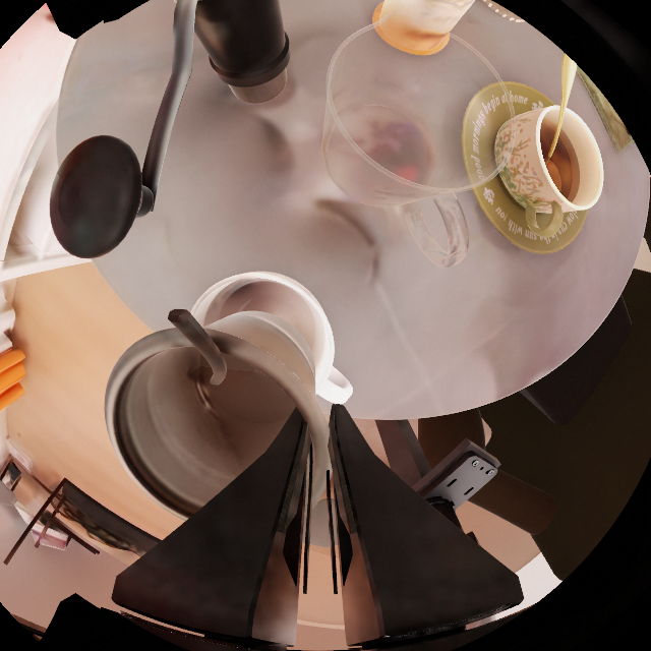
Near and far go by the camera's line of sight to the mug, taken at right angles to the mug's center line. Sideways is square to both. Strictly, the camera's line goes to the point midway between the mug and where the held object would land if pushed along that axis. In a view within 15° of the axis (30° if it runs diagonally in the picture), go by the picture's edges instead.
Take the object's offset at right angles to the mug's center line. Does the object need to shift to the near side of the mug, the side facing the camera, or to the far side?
near

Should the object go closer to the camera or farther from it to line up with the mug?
Closer

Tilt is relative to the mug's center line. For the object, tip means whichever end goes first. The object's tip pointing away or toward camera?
away

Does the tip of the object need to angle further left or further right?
Further left

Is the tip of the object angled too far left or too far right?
Too far right

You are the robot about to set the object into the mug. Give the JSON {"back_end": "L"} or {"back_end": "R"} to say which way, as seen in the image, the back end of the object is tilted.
{"back_end": "L"}

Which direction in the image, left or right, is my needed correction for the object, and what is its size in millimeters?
Left, 4 mm

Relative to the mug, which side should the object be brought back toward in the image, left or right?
Left
